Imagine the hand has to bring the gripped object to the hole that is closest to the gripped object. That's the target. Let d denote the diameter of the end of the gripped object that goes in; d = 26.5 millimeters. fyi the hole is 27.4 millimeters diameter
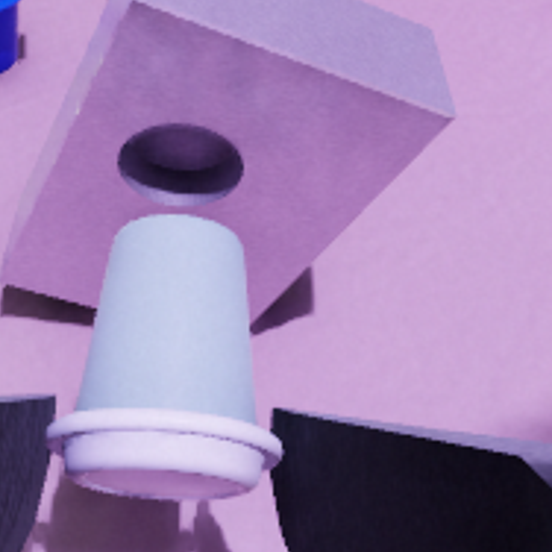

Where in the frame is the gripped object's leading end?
(178, 240)
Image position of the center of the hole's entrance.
(180, 167)
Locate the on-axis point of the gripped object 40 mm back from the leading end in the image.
(161, 473)
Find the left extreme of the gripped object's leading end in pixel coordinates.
(114, 236)
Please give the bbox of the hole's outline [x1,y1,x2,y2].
[117, 123, 243, 206]
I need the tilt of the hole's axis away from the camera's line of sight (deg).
50 degrees
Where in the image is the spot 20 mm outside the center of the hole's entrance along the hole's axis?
(173, 244)
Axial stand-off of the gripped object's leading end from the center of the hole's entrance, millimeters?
22.2 mm
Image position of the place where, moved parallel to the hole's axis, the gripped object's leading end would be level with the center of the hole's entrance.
(185, 153)
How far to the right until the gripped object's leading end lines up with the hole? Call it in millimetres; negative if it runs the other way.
-0.9
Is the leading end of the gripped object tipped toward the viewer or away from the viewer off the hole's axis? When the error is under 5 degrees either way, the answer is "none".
Toward
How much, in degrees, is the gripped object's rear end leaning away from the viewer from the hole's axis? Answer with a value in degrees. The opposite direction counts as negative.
+10
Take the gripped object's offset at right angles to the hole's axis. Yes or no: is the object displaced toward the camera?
Yes
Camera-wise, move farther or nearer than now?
Farther
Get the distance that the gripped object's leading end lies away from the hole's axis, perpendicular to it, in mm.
4.5 mm
